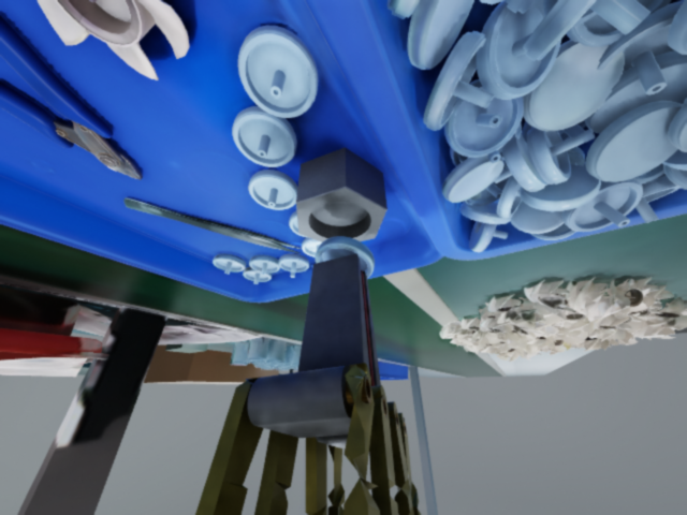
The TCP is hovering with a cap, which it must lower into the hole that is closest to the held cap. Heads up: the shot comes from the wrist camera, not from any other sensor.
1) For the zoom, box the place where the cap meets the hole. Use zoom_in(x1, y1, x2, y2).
zoom_in(270, 160, 410, 300)
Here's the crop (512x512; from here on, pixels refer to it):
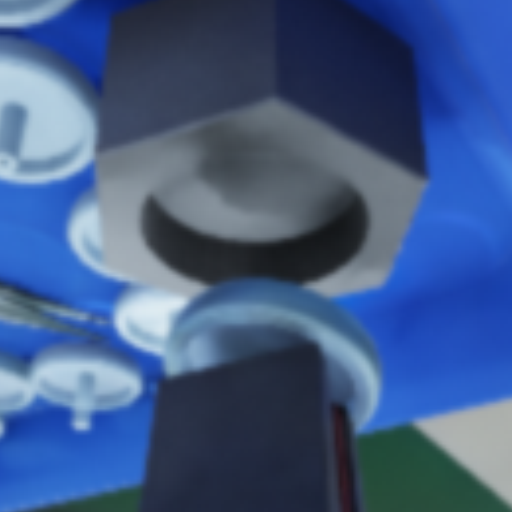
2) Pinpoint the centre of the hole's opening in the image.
(254, 229)
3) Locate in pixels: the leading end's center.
(277, 351)
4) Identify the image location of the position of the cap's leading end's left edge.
(178, 335)
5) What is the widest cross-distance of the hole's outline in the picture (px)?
230
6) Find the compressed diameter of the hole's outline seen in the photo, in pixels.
140
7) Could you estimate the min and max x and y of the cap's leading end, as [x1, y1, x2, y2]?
[178, 276, 378, 415]
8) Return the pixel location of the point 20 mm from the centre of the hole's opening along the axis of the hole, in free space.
(254, 333)
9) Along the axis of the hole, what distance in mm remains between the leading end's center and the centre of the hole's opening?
24 mm
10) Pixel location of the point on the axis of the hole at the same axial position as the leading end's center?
(254, 356)
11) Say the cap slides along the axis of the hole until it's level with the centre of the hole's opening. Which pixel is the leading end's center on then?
(275, 223)
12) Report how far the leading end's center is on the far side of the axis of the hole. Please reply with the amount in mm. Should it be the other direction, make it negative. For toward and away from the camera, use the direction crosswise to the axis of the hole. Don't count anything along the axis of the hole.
-2
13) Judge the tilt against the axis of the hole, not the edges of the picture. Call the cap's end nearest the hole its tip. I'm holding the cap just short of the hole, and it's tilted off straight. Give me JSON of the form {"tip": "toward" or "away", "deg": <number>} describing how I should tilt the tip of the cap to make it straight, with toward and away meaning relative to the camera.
{"tip": "toward", "deg": 12}
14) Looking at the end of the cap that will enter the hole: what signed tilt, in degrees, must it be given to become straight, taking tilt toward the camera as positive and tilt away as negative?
12°
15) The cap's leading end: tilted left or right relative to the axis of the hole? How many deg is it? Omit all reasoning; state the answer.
13° right
